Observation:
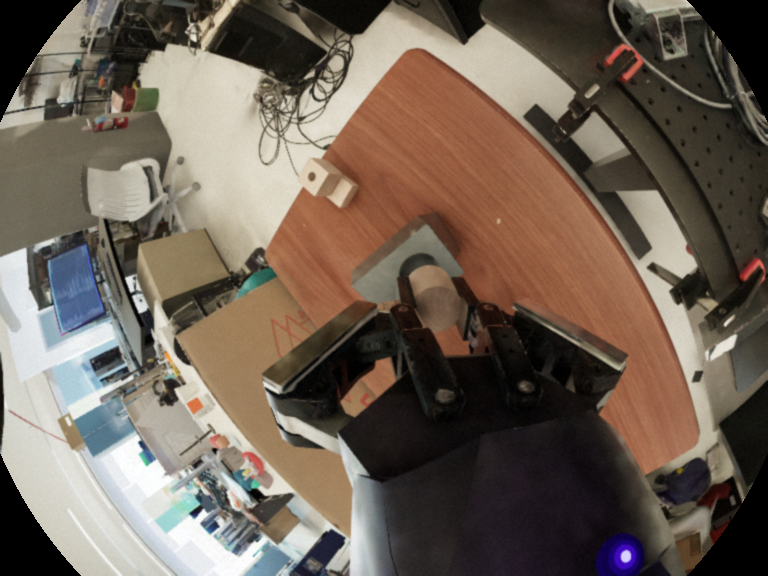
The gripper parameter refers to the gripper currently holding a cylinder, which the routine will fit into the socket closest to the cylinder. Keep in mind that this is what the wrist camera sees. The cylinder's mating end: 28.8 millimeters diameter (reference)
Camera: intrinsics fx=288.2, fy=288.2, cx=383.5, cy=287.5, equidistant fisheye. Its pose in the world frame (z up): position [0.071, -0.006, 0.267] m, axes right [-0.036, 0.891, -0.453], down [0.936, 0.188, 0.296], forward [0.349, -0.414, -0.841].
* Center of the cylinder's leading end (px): (428, 286)
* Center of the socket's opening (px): (420, 273)
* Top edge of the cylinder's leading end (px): (429, 264)
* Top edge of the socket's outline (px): (421, 252)
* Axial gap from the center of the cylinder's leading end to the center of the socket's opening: 24 mm
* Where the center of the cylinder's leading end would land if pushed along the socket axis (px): (420, 273)

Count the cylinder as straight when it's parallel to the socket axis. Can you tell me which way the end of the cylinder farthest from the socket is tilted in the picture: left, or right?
Left

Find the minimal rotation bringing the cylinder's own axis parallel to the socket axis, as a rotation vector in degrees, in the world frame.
[-4, -2, 2]

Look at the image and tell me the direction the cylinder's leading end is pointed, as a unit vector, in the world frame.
[-0.08, -0.47, -0.88]

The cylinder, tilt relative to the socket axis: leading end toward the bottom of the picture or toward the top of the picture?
Up

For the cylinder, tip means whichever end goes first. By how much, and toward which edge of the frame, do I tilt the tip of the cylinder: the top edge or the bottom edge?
3° toward the bottom edge
